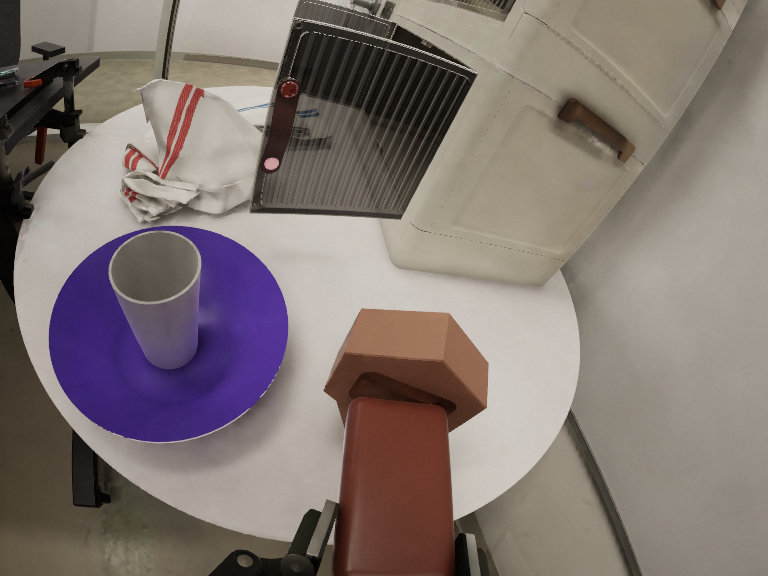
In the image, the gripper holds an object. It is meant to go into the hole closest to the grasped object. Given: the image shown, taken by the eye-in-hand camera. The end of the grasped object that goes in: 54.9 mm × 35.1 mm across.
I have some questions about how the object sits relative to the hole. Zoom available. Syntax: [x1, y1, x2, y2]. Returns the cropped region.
[240, 256, 560, 576]
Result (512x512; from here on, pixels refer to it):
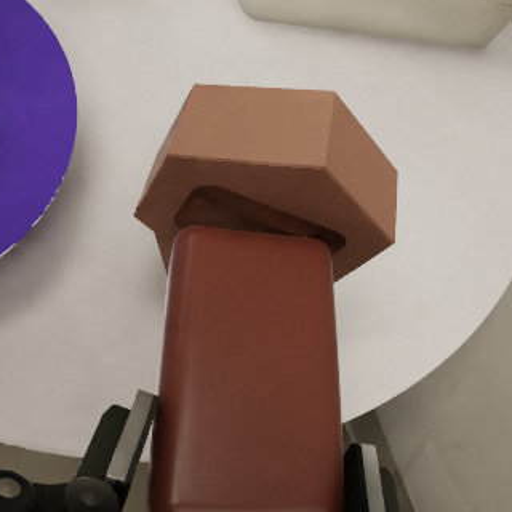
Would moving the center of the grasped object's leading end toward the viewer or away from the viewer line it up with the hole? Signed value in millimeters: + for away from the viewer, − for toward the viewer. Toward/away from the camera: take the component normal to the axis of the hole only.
1.6
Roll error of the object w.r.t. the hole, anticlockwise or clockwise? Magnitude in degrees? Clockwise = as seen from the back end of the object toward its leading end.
12° anticlockwise
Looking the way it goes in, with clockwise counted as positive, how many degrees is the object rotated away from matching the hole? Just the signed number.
-12
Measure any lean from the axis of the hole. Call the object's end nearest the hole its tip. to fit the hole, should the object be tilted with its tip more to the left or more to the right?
right
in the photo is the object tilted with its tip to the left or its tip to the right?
left
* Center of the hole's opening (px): [257, 233]
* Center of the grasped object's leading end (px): [248, 247]
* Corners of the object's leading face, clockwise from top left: [186, 220], [323, 235], [301, 269], [178, 257]
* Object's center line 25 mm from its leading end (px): [246, 311]
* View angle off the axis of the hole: 61°
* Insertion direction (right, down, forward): [0.22, -0.65, 0.73]
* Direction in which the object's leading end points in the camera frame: [0.04, -0.66, 0.75]
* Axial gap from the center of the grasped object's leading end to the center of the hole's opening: 7.6 mm
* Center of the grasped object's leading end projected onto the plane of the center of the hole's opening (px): [252, 230]
